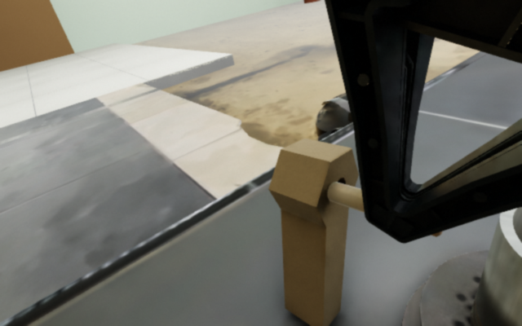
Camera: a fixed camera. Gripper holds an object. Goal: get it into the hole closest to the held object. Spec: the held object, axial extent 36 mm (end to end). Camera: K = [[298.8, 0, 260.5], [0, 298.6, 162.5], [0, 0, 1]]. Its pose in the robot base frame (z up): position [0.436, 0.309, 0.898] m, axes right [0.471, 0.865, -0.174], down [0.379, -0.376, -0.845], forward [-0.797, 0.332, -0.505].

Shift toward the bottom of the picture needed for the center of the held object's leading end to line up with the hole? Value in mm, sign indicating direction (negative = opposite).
-1.5
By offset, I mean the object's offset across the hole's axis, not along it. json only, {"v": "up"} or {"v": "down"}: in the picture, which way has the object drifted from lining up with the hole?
{"v": "down"}
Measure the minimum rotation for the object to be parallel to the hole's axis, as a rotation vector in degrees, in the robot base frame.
[0, 1, 0]
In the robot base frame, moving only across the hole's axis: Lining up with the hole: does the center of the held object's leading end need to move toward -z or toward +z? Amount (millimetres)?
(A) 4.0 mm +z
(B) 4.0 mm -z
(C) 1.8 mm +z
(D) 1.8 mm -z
B
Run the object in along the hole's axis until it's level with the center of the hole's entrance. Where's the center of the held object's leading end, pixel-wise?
(330, 190)
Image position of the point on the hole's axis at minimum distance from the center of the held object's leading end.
(340, 189)
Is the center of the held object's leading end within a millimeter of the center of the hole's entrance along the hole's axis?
yes
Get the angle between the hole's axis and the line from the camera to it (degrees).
66 degrees
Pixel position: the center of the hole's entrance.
(339, 189)
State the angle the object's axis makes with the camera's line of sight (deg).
64 degrees
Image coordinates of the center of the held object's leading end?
(331, 190)
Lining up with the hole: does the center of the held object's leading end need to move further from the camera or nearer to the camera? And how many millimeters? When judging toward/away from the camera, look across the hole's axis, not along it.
further, 7.7 mm
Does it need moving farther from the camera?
Yes.
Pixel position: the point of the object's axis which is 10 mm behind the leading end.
(357, 198)
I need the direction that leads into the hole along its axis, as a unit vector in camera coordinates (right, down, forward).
[-0.74, -0.23, 0.63]
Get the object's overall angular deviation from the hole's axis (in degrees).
1 degree
